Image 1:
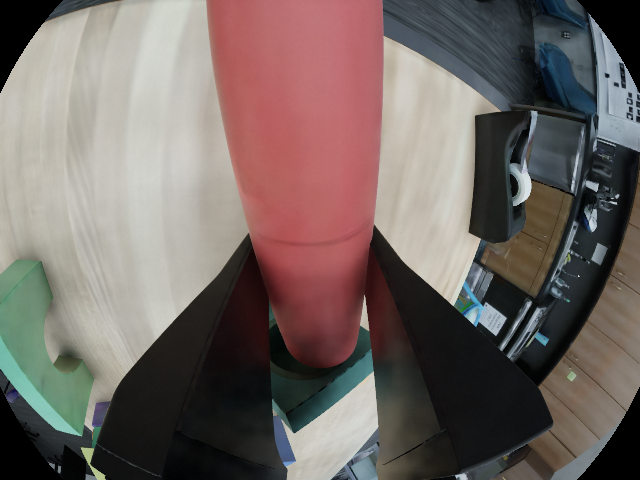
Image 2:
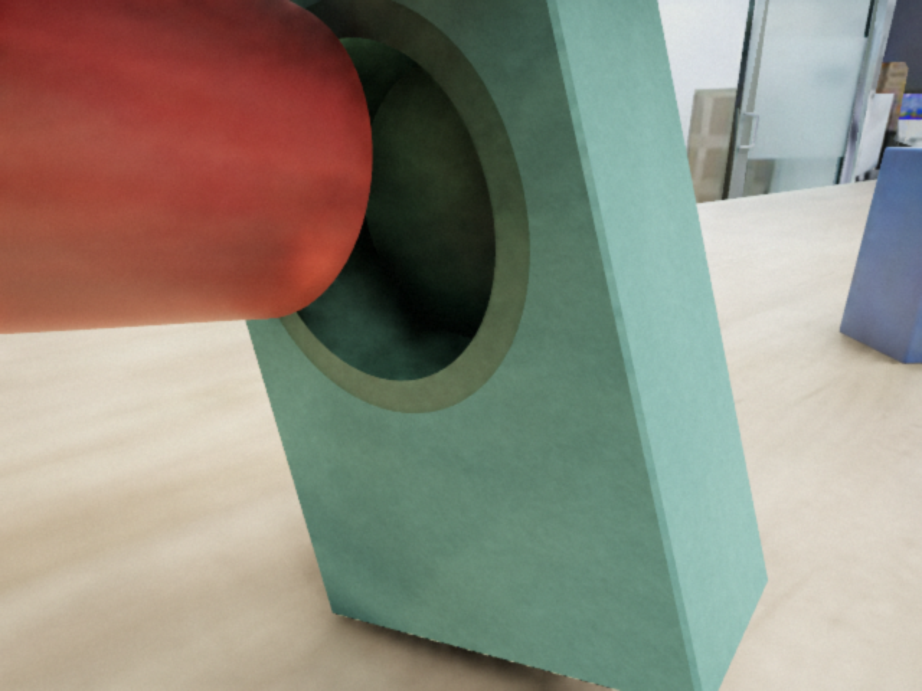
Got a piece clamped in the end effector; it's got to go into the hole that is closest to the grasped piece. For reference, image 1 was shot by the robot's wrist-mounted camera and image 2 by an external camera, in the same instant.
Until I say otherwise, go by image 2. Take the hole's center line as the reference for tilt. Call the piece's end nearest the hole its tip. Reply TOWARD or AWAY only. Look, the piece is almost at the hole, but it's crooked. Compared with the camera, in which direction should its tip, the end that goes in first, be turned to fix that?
TOWARD

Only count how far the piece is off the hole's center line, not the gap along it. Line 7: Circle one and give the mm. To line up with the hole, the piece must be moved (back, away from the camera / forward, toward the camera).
Forward, toward the camera, 7.8 mm

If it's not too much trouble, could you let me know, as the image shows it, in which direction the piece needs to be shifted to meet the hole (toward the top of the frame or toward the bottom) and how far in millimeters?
Toward the bottom of the frame, 8.2 mm

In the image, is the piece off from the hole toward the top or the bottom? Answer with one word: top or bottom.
top

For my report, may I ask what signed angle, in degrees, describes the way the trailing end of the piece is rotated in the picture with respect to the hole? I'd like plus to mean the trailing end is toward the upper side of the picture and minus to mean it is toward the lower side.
+12°

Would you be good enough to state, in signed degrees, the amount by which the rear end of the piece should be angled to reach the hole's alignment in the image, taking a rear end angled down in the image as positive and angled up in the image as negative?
+12°

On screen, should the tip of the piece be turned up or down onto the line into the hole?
up
